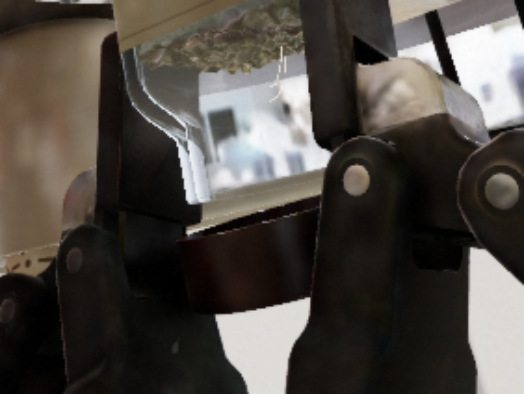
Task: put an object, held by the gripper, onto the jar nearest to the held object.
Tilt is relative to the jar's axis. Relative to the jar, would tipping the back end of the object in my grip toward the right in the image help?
No
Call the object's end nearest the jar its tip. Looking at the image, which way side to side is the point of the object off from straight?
Left
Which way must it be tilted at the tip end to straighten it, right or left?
right
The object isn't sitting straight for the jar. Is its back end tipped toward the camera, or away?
Away
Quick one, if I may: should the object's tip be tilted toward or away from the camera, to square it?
Away
